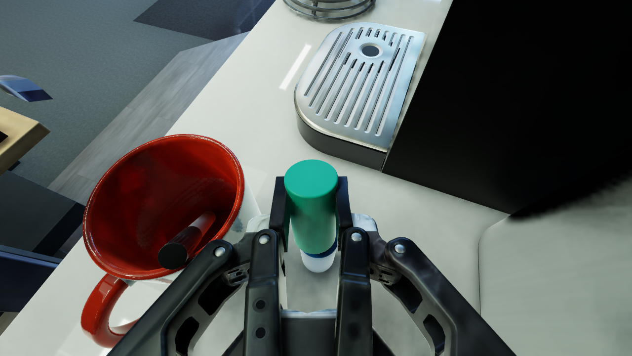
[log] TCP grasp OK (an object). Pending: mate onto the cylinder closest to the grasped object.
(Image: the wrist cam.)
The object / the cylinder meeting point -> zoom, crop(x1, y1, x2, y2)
crop(230, 150, 350, 270)
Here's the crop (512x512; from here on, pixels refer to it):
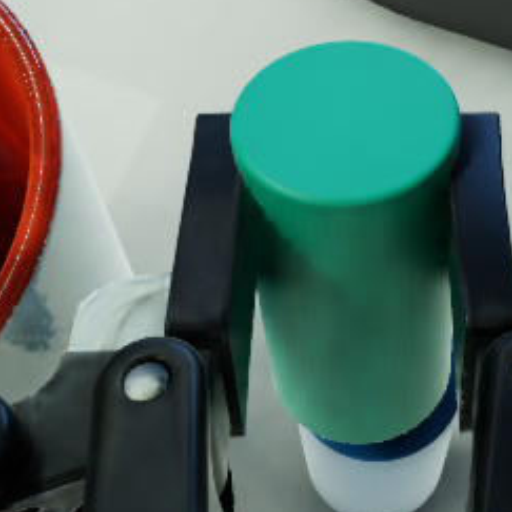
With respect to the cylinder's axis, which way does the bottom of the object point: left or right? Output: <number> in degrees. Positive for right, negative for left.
1
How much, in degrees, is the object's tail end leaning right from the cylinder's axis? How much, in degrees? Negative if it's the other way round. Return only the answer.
-1
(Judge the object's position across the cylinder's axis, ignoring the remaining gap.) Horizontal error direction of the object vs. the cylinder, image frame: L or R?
L
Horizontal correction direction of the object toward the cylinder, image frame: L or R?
R
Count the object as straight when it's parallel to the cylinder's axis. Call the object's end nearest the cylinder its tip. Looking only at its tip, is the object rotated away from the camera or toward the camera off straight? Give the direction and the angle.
Toward the camera, 15°
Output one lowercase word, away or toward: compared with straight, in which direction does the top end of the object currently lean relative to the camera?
away
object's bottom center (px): [361, 364]
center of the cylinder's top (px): [376, 371]
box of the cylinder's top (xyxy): [289, 288, 463, 461]
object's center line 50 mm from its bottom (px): [347, 162]
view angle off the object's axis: 32°
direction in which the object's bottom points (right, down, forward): [0.03, 0.69, 0.72]
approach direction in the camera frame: [0.01, 0.49, 0.87]
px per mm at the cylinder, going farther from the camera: 5.8
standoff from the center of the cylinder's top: 4.2 mm
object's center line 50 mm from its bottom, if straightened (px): [356, 246]
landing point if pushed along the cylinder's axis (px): [361, 371]
